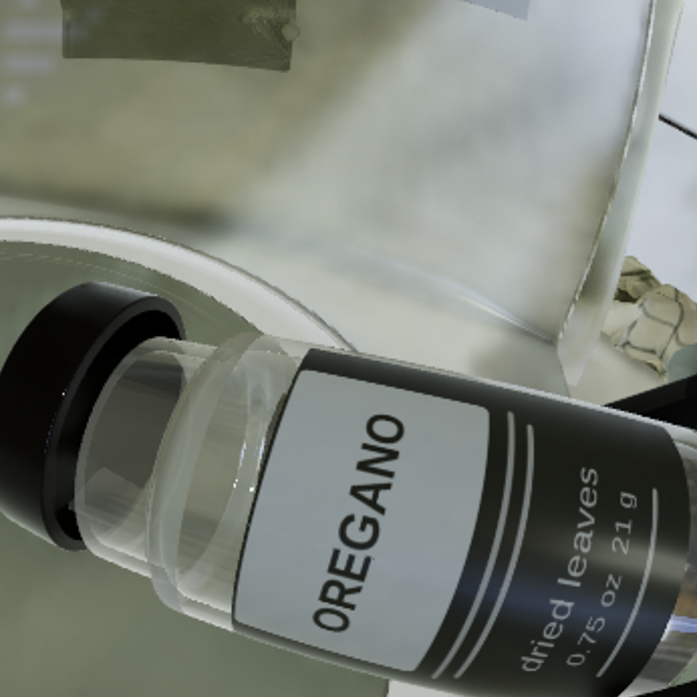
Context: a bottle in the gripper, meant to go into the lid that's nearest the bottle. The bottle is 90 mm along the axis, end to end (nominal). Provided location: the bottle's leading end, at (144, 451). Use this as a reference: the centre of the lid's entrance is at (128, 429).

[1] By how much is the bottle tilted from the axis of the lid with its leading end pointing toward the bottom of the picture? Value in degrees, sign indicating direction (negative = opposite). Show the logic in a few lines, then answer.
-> Leading end at (144, 451)
50 mm back along its center line: (456, 533)
If it were straight, that would be at (441, 559)
The difference has a component of 29.7 px toward the top of the picture
At about 6.92 px/mm, that's 29.7 / 6.92 = 4.3 mm
Its rear end leans asin(4.3 / 50) = 5° that way, so its leading end points toward the bottom of the picture
Answer: 5
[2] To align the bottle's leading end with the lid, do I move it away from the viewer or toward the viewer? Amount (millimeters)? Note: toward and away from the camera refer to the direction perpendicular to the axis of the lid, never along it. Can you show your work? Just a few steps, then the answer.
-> Leading end at (144, 451), lid at (128, 429)
Gap along the axis ≈ 3.9 mm
Pushed straight in, it lands at (124, 442)
Its miss has a component of 1.9 px away from the viewer
Scale that way ≈ 2.42 px/mm
Offset = 1.9 / 2.42 = 0.8 mm
Answer: toward, 0.8 mm
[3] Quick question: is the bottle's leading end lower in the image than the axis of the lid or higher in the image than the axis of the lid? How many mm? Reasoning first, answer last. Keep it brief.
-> Leading end at (144, 451), lid at (128, 429)
Gap along the axis ≈ 3.9 mm
Pushed straight in, it lands at (124, 442)
Its miss has a component of 13.9 px toward the bottom of the picture
Scale that way ≈ 6.03 px/mm
Offset = 13.9 / 6.03 = 2.3 mm
Answer: lower, 2.3 mm
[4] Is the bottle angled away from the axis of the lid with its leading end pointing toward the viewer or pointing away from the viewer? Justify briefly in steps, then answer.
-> If it were straight, the bottle would be seen about 69° from end-on
It's seen about 64° from end-on
Its rear end leans 69 - 64 = 5° toward the viewer, so its leading end points away from the viewer
Answer: away
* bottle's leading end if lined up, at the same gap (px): (148, 437)
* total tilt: 7°
